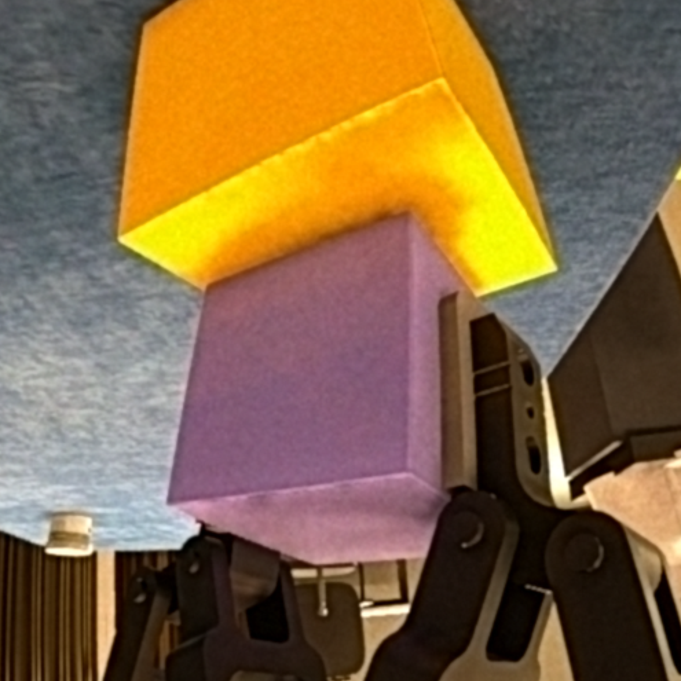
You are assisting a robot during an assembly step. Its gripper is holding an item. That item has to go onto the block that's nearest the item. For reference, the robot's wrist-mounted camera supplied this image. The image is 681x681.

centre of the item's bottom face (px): (362, 310)
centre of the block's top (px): (358, 253)
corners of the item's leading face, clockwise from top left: (204, 283), (410, 207), (507, 336), (329, 380)
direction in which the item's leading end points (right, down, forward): [0.10, -0.87, 0.49]
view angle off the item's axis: 57 degrees
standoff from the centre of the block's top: 6 mm
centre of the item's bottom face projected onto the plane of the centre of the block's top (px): (360, 288)
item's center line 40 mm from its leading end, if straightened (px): (381, 488)
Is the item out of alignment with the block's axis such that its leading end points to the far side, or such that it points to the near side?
far side
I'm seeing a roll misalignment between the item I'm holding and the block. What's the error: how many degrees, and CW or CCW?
2° CCW
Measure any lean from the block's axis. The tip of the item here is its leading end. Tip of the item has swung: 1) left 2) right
2
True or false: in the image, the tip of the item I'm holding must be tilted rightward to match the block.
False
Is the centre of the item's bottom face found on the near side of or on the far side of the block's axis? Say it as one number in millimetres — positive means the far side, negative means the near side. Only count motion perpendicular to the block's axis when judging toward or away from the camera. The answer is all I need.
+15
